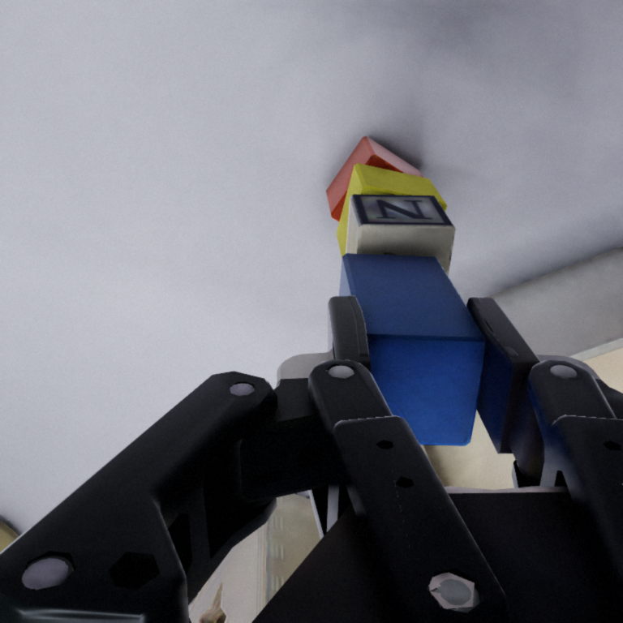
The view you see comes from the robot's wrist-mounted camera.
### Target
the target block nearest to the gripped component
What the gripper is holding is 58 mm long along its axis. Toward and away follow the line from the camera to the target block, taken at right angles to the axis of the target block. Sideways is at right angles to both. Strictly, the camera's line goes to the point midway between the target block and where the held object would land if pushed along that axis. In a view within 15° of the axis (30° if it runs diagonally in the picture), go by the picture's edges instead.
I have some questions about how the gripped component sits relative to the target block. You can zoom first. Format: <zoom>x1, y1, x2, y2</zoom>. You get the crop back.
<zoom>170, 160, 530, 520</zoom>
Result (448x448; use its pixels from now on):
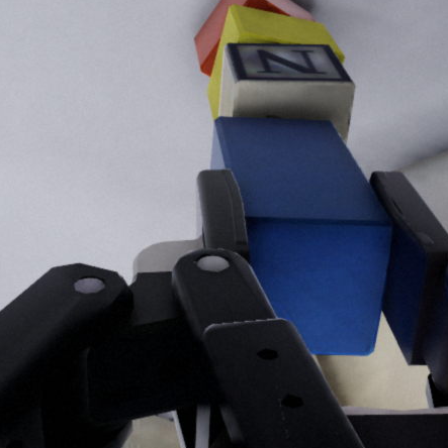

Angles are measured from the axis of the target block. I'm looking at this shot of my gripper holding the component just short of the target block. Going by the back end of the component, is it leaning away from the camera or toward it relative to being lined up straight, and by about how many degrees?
Toward the camera, 5°

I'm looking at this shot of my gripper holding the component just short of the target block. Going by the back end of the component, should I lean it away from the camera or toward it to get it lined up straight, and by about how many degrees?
Away from the camera, 5°

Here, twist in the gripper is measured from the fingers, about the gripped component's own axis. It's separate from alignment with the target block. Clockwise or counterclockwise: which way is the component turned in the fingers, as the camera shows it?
clockwise

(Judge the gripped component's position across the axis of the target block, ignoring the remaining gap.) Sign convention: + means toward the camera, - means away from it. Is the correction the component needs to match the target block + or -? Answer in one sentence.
The correction is +.

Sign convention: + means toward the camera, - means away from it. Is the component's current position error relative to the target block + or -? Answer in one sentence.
The error is -.
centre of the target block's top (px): (290, 137)
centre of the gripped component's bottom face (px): (268, 172)
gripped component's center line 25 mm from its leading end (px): (282, 215)
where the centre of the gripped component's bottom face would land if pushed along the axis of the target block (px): (265, 165)
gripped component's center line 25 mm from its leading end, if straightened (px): (284, 224)
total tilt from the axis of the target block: 5 deg
